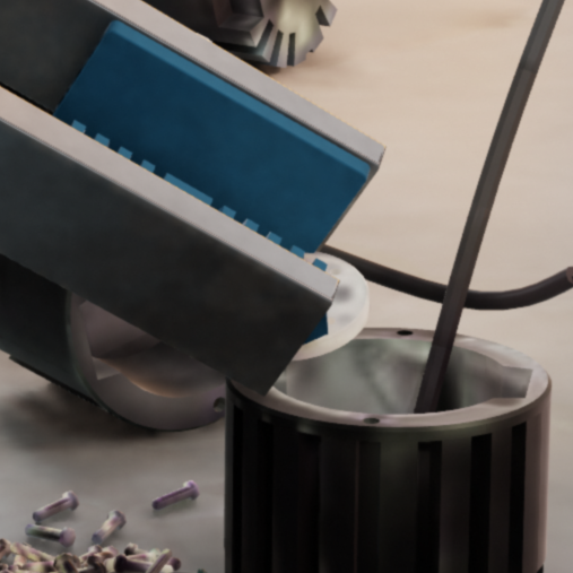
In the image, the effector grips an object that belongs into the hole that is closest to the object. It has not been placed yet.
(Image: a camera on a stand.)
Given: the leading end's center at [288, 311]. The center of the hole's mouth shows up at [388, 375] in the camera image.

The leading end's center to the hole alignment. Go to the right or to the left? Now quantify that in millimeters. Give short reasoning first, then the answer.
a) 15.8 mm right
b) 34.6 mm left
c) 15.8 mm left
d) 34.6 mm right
Leading end at [288, 311], hole at [388, 375]
Gap along the axis ≈ 9.4 mm
Pushed straight in, it lands at [287, 368]
Its miss has a component of 101.2 px to the left
Scale that way ≈ 6.42 px/mm
Offset = 101.2 / 6.42 = 15.8 mm
Answer: a
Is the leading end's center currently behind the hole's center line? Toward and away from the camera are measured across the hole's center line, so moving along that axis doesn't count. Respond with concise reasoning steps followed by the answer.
Leading end at [288, 311], hole at [388, 375]
Gap along the axis ≈ 9.4 mm
Pushed straight in, it lands at [287, 368]
Its miss has a component of 4.8 px away from the viewer
Scale that way ≈ 2.0 px/mm
Offset = 4.8 / 2.0 = 2.4 mm
Answer: yes
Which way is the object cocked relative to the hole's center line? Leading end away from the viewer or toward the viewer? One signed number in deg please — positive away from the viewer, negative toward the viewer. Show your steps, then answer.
If it were straight, the object would be seen about 73° from end-on
It's seen about 53° from end-on
Its back end leans 73 - 53 = 20° toward the viewer, so its leading end points away from the viewer
Answer: 20
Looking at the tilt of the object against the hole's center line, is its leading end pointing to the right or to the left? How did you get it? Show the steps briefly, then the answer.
Leading end at [288, 311]
10 mm back along its center line: [283, 259]
If it were straight, that would be at [288, 249]
The difference has a component of 4.8 px to the left
At about 6.47 px/mm, that's 4.8 / 6.47 = 0.7 mm
Its back end leans asin(0.7 / 10) = 4° that way, so its leading end points to the right
Answer: right
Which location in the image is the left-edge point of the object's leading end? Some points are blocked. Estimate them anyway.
[205, 314]
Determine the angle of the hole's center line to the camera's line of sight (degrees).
72°
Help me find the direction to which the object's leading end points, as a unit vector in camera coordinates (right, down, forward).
[0.08, 0.82, 0.56]
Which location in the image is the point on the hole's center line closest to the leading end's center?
[389, 317]
